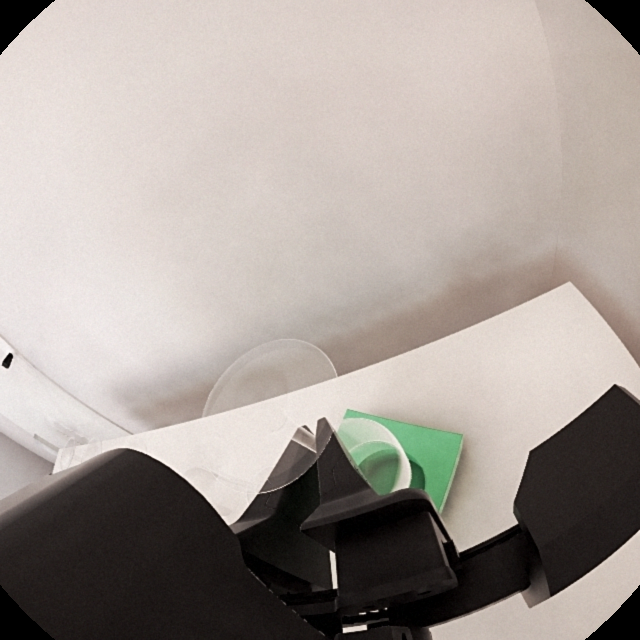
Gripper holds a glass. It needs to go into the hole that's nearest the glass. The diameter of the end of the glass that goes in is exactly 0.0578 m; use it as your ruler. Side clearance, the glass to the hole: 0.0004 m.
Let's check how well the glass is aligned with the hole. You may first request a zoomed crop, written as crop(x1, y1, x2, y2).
crop(240, 360, 470, 590)
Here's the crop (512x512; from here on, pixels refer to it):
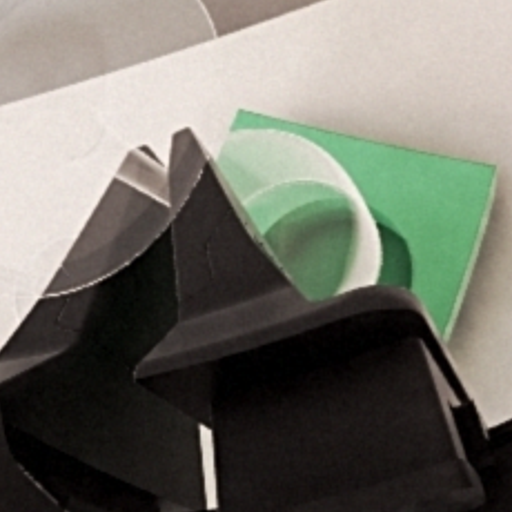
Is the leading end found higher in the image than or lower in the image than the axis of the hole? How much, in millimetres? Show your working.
Leading end at [297, 260], hole at [327, 277]
Gap along the axis ≈ 23.7 mm
Pushed straight in, it lands at [314, 270]
Its miss has a component of 8.2 px toward the top of the picture
Scale that way ≈ 2.71 px/mm
Offset = 8.2 / 2.71 = 3.0 mm
Answer: Higher, 3.0 mm
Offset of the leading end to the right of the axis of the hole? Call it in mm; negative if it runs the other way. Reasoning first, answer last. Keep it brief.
Leading end at [297, 260], hole at [327, 277]
Gap along the axis ≈ 23.7 mm
Pushed straight in, it lands at [314, 270]
Its miss has a component of 12.3 px left
Scale that way ≈ 2.84 px/mm
Offset = 12.3 / 2.84 = 4.3 mm
Answer: -4.3
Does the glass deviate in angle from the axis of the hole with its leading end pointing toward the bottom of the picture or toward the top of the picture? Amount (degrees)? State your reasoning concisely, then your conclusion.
Leading end at [297, 260]
50 mm back along its center line: [242, 230]
If it were straight, that would be at [245, 227]
The difference has a component of 2.3 px toward the bottom of the picture
At about 3.76 px/mm, that's 2.3 / 3.76 = 0.6 mm
Its rear end leans asin(0.6 / 50) = 1° that way, so its leading end points toward the top of the picture
Answer: Up, 1 degree
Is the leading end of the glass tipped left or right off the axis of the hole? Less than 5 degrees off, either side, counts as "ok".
ok
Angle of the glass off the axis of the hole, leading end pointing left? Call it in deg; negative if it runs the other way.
-1
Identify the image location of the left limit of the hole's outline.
[246, 287]
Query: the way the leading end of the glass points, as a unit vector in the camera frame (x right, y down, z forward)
[0.43, 0.61, 0.67]
